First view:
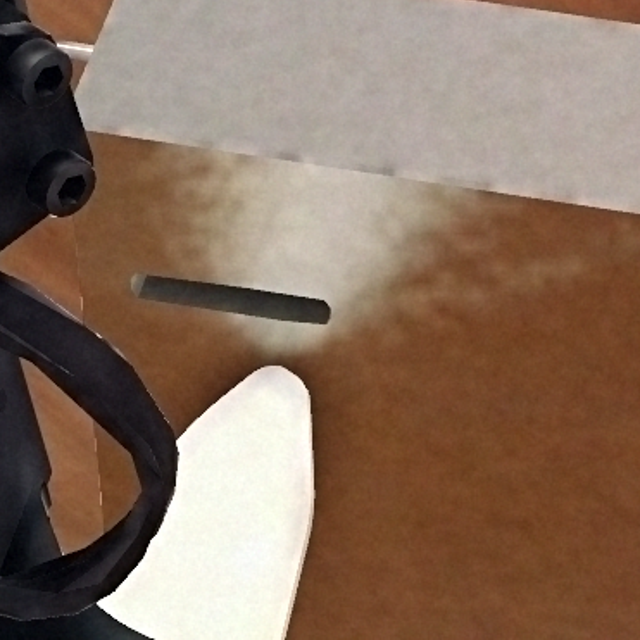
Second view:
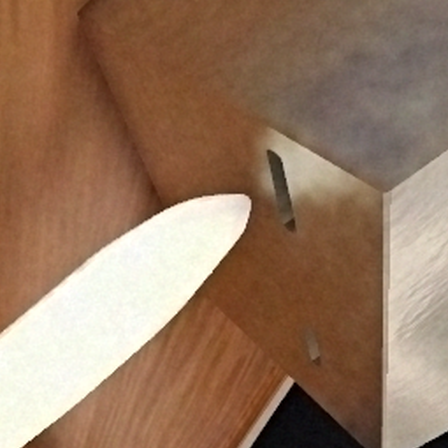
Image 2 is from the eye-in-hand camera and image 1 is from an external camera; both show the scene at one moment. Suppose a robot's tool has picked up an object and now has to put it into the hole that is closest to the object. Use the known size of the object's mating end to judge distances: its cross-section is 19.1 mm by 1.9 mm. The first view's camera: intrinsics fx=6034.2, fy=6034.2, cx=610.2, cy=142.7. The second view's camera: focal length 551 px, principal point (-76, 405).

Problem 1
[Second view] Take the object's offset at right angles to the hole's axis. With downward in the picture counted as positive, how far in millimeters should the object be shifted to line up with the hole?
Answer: +2.9 mm

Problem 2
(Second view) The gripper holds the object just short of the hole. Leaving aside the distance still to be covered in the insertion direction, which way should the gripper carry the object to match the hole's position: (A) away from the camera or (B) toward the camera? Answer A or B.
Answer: B
